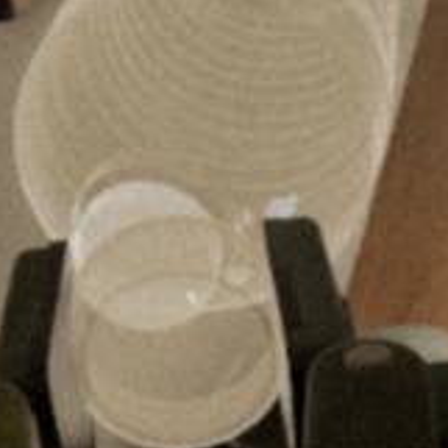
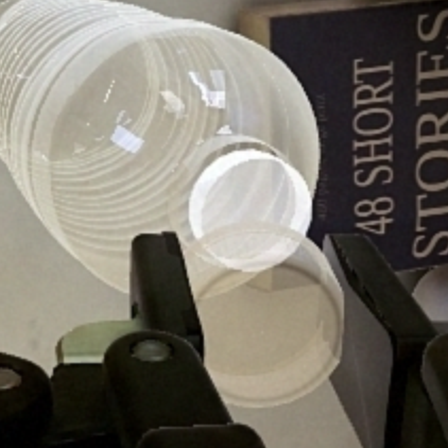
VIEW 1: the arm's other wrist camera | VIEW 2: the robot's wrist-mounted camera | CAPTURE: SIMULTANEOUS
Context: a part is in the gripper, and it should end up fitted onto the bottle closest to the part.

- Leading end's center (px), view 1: [177, 315]
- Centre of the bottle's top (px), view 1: [140, 268]
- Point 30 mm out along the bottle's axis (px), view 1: [89, 392]
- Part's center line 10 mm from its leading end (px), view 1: [178, 354]
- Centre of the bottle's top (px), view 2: [257, 215]
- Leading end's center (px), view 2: [249, 300]
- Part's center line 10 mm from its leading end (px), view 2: [260, 329]
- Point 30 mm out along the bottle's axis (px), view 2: [334, 268]
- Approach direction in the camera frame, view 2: [-0.20, -0.23, 0.95]
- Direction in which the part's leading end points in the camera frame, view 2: [0.01, -0.32, 0.95]
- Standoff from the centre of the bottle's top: 23.0 mm
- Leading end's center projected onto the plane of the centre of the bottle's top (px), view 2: [199, 256]
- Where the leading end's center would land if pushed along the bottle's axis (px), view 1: [209, 225]

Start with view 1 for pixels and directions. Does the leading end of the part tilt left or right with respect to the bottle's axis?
Left

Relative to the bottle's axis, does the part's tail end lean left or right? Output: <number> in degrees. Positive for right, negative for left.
9

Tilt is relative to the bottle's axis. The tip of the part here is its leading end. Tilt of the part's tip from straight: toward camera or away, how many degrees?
Away, 10°

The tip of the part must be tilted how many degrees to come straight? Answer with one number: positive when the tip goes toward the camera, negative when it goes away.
+10°

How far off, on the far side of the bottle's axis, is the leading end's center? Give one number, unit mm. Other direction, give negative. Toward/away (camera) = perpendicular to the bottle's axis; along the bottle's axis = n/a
-11.0

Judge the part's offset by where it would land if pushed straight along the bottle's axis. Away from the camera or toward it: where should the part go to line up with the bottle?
Away from it

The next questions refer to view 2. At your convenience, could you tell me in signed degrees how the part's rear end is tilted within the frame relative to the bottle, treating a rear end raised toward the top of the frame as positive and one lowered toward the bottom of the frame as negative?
-5°
